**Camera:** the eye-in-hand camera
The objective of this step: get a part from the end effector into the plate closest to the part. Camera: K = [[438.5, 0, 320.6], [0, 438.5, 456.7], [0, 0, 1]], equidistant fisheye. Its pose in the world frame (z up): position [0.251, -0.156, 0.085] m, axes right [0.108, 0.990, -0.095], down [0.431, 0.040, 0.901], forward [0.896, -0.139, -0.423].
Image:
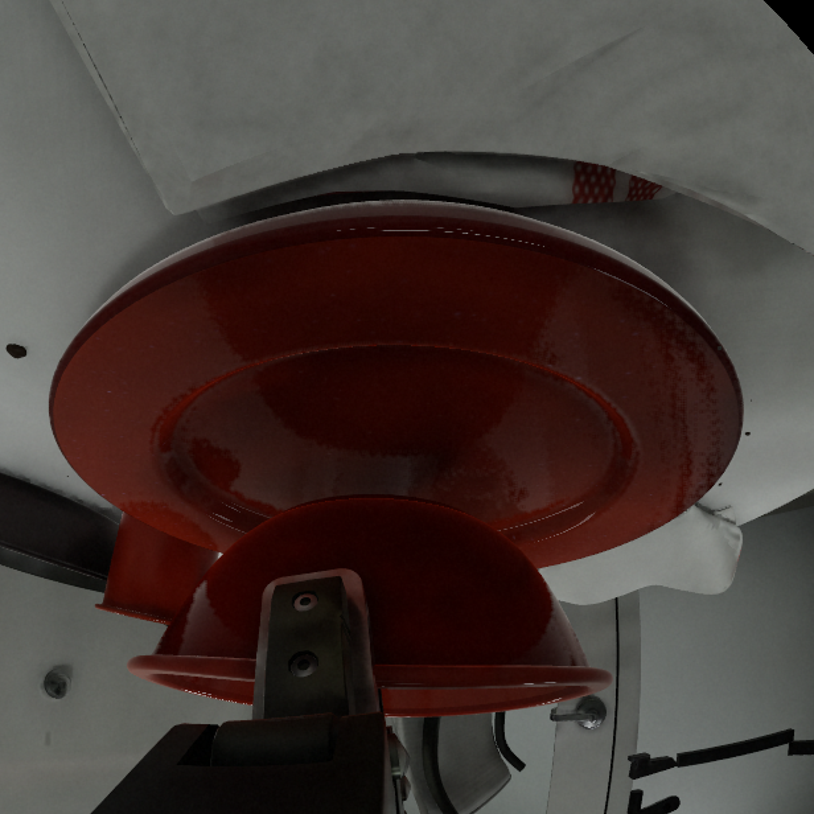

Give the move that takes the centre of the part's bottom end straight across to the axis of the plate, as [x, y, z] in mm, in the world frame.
[-12.3, 10.4, 0.0]

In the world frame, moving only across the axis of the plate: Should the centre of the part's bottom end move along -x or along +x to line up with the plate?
-x

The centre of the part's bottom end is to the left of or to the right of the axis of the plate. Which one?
left

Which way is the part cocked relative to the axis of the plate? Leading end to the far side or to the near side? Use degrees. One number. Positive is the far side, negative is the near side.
+11

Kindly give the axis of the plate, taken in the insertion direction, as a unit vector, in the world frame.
[0.00, 0.00, -1.00]

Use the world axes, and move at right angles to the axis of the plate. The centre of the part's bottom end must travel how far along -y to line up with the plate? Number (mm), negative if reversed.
-10

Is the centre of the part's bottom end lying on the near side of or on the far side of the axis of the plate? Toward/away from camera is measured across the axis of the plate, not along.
far side

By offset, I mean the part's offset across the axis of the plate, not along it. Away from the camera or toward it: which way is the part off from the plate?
away

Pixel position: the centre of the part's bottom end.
(376, 555)

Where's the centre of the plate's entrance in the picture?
(406, 513)

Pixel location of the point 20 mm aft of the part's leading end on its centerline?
(375, 602)

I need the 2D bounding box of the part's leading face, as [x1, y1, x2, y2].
[258, 492, 495, 593]

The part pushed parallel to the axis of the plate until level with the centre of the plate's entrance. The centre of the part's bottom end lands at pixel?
(378, 521)
